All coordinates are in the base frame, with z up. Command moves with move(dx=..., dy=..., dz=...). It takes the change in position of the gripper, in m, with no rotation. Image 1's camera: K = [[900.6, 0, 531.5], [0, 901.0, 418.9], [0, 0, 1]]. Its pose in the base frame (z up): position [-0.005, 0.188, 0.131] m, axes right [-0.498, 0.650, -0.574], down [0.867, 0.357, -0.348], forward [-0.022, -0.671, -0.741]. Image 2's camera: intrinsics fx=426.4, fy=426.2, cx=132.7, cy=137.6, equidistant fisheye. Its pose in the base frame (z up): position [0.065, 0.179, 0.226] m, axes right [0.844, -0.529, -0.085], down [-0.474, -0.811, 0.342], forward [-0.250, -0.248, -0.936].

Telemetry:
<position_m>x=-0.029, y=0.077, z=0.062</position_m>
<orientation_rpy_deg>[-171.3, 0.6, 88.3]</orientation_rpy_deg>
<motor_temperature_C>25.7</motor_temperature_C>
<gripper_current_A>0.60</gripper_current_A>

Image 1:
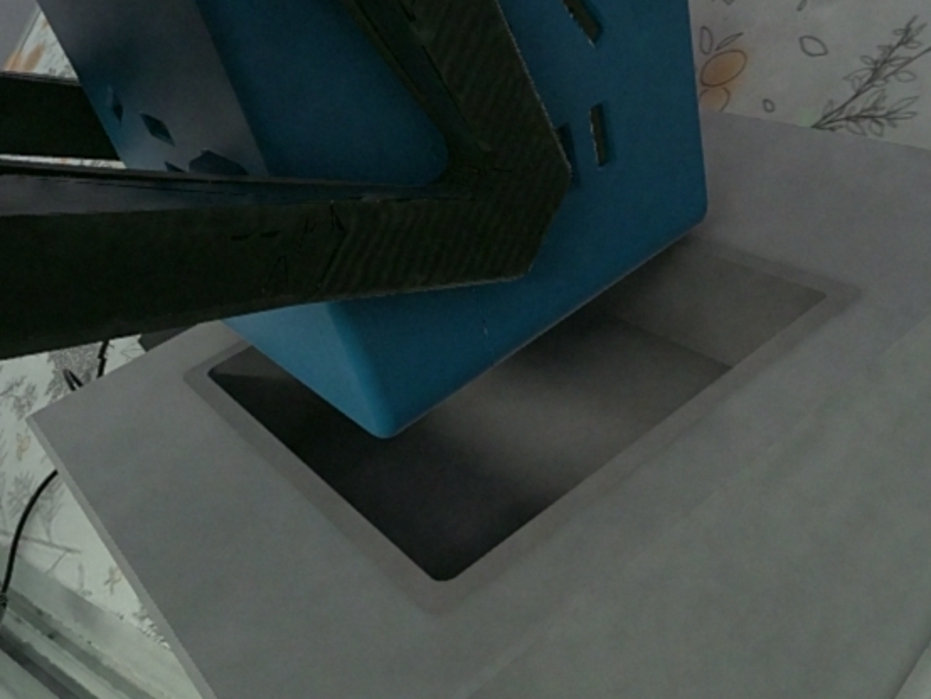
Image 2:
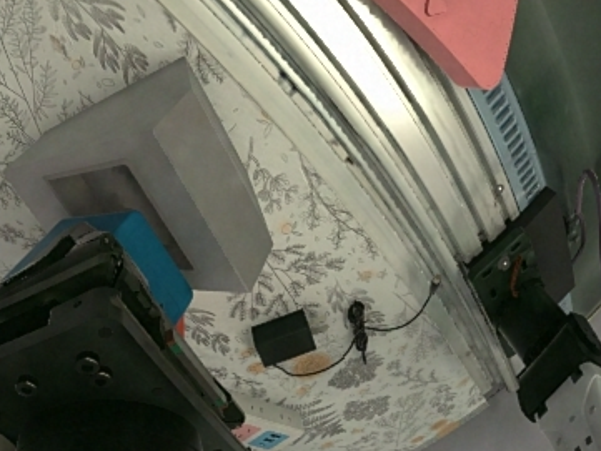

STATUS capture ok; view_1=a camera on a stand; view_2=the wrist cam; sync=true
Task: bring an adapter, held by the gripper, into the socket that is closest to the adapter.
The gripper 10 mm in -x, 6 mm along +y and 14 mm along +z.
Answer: move(dx=-0.010, dy=0.006, dz=0.014)
